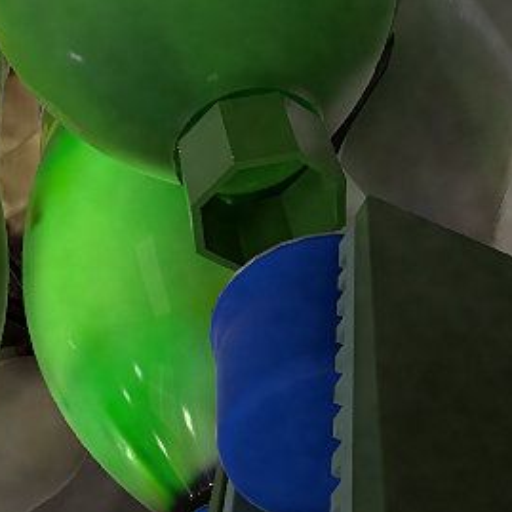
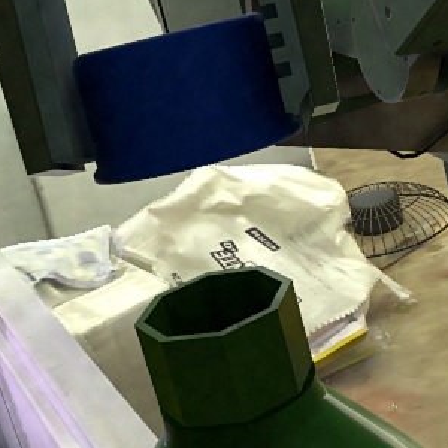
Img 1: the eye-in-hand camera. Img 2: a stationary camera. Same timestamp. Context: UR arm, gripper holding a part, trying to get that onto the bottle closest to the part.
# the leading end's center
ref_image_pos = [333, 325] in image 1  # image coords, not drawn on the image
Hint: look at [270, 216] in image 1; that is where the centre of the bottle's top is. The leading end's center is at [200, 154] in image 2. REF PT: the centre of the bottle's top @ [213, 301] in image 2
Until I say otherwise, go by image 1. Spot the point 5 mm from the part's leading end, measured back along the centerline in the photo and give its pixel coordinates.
[337, 356]
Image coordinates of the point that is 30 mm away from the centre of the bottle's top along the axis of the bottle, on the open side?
[320, 383]
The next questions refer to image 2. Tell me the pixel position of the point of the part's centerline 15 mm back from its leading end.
[174, 56]
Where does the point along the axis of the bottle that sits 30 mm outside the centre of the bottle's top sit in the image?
[163, 122]
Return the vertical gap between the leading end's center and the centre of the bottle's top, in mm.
24 mm
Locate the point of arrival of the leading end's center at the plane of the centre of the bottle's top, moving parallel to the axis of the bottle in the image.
[239, 299]
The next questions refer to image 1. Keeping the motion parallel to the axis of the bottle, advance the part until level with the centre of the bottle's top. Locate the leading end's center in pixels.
[291, 198]
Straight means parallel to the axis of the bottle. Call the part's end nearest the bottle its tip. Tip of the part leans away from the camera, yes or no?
Yes
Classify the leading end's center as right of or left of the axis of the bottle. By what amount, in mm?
right, 4 mm
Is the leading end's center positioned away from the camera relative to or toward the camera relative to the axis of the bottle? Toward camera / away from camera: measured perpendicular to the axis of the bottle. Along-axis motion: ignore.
toward
